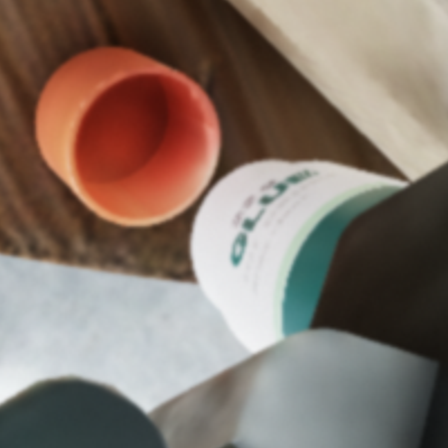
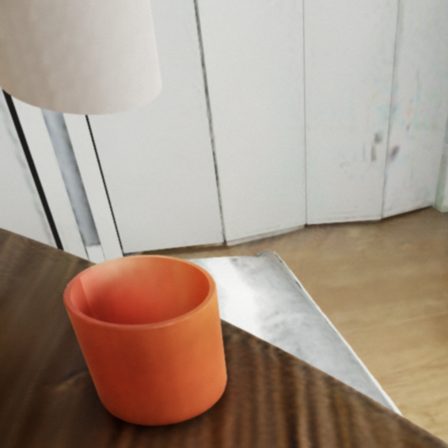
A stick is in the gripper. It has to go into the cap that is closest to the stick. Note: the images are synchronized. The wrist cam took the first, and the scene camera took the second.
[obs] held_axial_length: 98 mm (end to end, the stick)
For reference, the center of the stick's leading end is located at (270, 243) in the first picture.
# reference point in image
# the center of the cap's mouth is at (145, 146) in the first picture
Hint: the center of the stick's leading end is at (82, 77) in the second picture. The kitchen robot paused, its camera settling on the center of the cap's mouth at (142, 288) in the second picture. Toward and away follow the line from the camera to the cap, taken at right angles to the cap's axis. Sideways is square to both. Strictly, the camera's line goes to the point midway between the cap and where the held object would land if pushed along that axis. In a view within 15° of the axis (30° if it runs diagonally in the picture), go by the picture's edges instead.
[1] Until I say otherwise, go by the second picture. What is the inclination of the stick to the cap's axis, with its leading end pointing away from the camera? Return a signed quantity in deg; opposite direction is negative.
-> 11
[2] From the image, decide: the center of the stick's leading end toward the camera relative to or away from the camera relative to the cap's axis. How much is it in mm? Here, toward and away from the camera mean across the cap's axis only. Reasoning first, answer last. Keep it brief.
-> The second picture: leading end at (82, 77), cap at (142, 288)
The first picture: leading end at (270, 243), cap at (145, 146)
Let g be the gap along the axis, d the offset away from the second picture's camera, and s the offset to the right in the second picture
s ≈ -1.5 mm
In the second picture it looks 33.5 mm out along the axis: 0.86 g + 0.51 d = 33.5
In the first picture it looks 22.7 mm out along the axis: 0.37 g + 0.91 d - 0.19 s = 22.7
Solving: g = 32.1 mm, d = 11.6 mm
Answer: Away, 11.6 mm
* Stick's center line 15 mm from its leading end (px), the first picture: (301, 259)
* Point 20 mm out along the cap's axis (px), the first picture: (186, 174)
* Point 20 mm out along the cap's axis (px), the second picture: (117, 181)
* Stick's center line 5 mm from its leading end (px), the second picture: (73, 42)
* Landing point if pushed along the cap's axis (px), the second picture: (127, 259)
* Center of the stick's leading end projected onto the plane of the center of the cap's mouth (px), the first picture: (195, 188)
